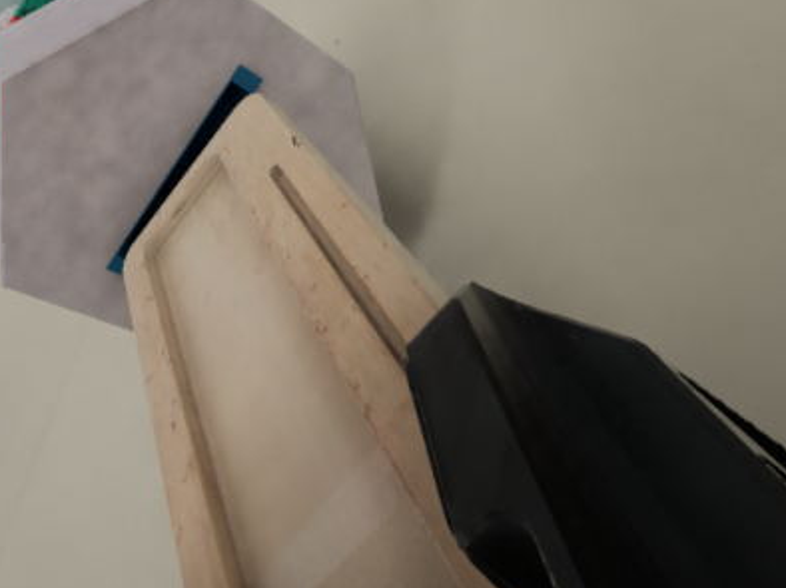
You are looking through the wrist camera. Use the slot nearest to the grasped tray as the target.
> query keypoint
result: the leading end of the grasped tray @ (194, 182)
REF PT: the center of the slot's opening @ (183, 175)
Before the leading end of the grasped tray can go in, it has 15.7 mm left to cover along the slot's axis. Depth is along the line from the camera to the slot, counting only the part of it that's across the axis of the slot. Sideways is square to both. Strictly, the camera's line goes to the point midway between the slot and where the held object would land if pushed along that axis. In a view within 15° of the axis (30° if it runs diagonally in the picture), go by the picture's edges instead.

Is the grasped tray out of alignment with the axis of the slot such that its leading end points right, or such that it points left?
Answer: right

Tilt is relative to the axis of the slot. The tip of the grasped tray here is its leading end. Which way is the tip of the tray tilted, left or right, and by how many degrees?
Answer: Right, 8 degrees

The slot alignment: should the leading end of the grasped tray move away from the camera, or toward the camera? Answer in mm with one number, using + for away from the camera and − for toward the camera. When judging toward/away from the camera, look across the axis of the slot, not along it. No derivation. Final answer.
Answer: 6.2
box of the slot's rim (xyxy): [117, 81, 251, 263]
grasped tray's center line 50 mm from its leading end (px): (246, 301)
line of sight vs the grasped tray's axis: 32°
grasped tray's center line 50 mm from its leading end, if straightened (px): (281, 286)
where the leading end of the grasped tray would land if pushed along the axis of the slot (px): (175, 159)
